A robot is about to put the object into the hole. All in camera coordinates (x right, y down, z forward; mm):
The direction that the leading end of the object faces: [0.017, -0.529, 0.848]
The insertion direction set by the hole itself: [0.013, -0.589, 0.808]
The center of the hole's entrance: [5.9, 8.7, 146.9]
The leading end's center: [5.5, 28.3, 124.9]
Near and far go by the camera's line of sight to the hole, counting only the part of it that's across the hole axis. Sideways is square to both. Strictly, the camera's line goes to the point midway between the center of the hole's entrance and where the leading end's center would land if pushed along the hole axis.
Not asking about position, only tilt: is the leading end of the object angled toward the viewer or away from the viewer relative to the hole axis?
away

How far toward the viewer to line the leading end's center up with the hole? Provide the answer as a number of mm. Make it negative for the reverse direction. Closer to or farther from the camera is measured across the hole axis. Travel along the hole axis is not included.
2.8

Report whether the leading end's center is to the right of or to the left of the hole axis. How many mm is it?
left, 0.1 mm
